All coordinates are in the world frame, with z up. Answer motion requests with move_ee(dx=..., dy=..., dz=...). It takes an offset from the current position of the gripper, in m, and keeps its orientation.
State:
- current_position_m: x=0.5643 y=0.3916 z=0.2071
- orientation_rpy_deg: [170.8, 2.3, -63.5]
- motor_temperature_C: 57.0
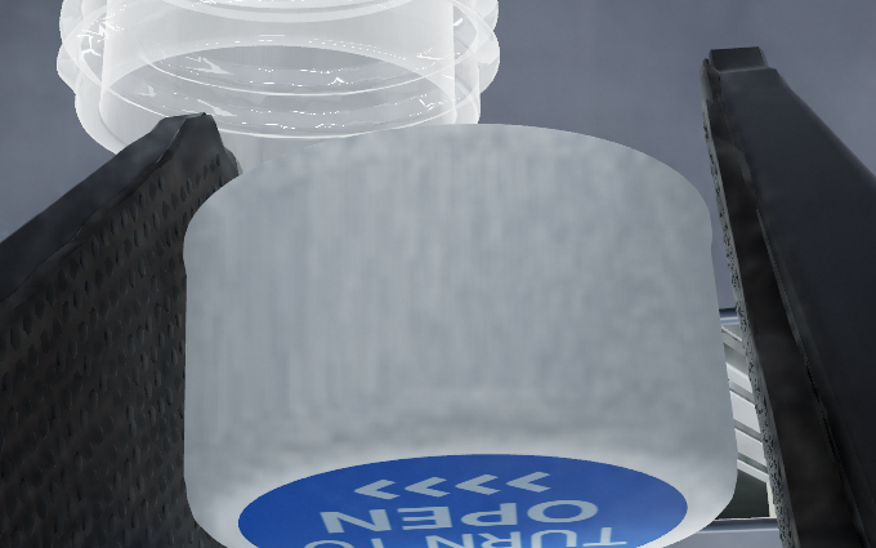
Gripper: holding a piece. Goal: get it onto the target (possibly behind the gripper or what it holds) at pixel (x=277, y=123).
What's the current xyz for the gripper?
x=0.5643 y=0.3916 z=0.2071

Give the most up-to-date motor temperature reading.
57.0 C

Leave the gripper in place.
move_ee(dx=0.0000, dy=0.0000, dz=0.0000)
